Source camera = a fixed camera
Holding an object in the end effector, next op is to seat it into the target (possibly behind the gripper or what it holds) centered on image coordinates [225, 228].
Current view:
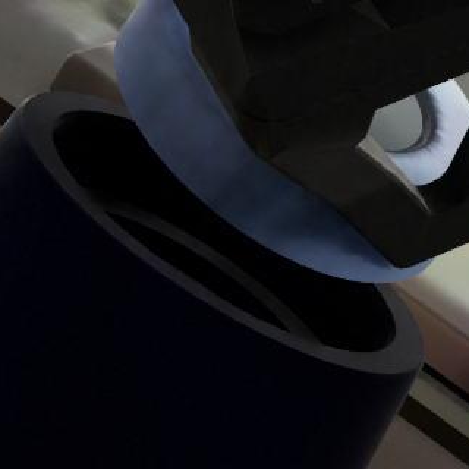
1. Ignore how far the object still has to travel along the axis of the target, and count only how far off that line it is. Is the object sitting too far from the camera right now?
Yes

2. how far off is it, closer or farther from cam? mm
farther, 3.2 mm

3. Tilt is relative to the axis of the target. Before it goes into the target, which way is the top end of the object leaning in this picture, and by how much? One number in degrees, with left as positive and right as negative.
-4.1°

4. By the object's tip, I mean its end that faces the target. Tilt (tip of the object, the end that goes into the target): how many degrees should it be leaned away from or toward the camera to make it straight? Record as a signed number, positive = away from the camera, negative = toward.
-13.7°
